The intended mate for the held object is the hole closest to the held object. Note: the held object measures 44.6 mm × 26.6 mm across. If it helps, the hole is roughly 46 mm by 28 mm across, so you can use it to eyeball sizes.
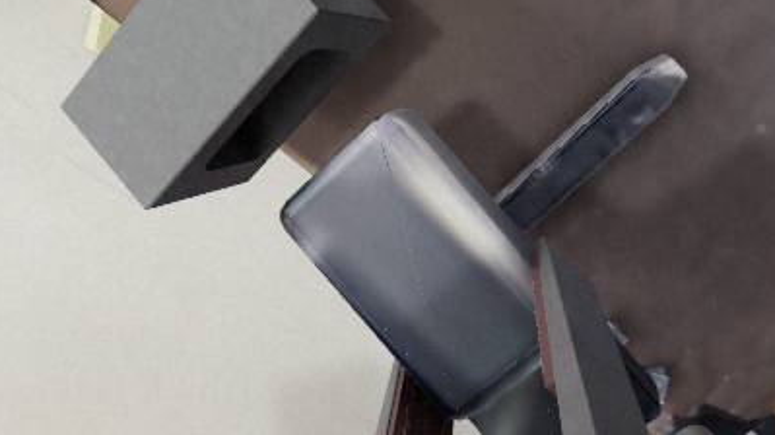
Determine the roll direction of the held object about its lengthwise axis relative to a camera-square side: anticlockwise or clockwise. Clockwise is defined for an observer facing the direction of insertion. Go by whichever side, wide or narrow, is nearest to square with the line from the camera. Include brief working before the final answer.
Across its leading end, its midline runs from (291, 201) to (393, 107)
Square to the camera, that would run from (282, 204) to (397, 108)
So it's rolled about 22° anticlockwise
=> anticlockwise
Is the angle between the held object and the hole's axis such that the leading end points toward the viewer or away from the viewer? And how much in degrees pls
toward, 6°
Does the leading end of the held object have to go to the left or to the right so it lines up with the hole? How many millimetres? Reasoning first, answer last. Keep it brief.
Leading end at (340, 155), hole at (280, 110)
Gap along the axis ≈ 19.4 mm
Pushed straight in, it lands at (295, 103)
Its miss has a component of 15.7 px to the right
Scale that way ≈ 3.69 px/mm
Offset = 15.7 / 3.69 = 4.3 mm
=> left, 4.3 mm
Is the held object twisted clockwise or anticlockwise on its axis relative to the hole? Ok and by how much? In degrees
clockwise, 3°
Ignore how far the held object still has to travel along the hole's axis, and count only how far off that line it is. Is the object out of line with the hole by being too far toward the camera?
No
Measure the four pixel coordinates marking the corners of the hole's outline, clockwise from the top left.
(307, 48), (357, 51), (258, 159), (197, 173)
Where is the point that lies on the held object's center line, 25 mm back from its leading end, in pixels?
(400, 224)
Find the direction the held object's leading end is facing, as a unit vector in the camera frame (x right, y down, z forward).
[-0.65, -0.76, 0.00]
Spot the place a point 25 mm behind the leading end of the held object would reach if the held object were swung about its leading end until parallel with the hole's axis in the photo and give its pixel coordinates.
(400, 223)
